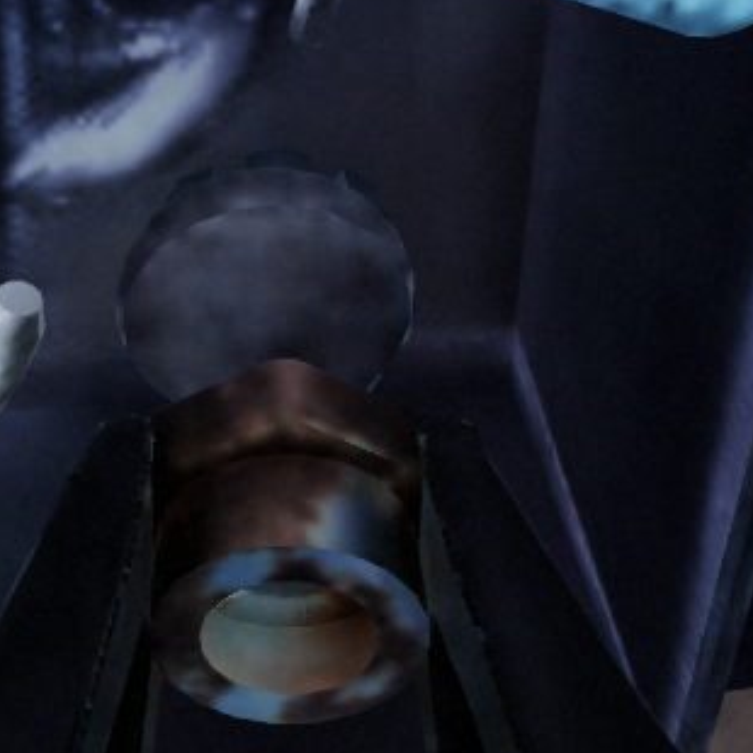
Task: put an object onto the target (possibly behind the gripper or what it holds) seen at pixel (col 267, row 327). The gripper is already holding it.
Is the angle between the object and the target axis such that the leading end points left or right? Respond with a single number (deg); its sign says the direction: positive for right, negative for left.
4
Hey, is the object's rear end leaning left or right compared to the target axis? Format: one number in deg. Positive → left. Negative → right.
4
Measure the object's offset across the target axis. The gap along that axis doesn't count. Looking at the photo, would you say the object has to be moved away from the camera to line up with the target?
No
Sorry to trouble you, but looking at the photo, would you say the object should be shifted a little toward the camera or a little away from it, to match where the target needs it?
toward
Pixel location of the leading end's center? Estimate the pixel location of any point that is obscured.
(283, 465)
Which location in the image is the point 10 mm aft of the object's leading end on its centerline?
(286, 567)
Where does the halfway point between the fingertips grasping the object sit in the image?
(284, 464)
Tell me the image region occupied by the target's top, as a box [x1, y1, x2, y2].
[123, 211, 409, 429]
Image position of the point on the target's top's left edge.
(122, 345)
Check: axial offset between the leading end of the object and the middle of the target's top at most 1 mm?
no
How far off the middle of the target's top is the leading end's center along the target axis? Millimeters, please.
15.2 mm
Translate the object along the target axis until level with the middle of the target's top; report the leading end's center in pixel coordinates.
(268, 341)
